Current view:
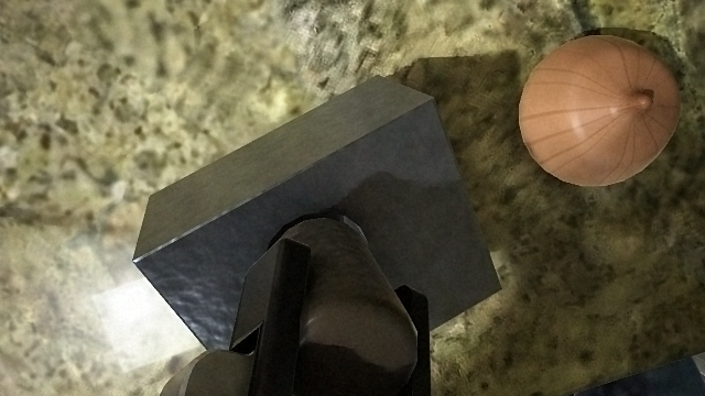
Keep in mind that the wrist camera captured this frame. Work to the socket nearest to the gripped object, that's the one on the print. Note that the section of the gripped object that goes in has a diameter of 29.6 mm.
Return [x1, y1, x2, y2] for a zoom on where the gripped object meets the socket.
[130, 66, 460, 396]
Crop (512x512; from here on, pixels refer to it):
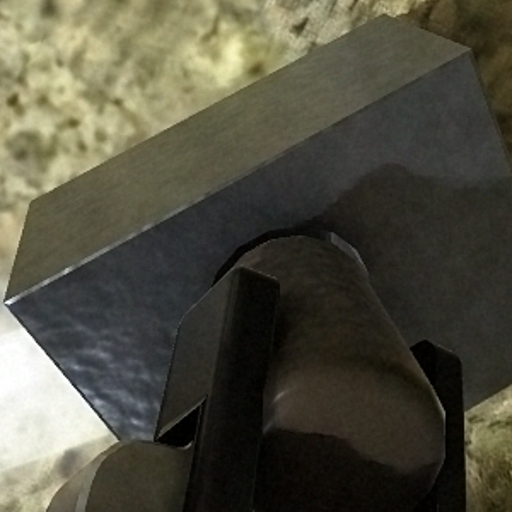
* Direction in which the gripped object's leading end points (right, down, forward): [-0.24, -0.34, 0.91]
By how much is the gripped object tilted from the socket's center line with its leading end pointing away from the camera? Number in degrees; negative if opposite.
3
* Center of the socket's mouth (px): (291, 302)
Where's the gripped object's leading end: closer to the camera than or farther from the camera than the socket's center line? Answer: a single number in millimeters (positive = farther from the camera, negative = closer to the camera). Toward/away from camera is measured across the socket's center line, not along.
-1.9
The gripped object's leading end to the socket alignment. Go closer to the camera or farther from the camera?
Farther
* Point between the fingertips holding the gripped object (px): (324, 332)
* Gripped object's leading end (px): (289, 299)
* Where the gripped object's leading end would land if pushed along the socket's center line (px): (287, 295)
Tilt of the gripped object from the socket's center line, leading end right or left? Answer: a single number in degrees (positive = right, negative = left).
2
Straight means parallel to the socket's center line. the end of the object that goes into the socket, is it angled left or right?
right
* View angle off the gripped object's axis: 29°
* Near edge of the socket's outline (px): (260, 234)
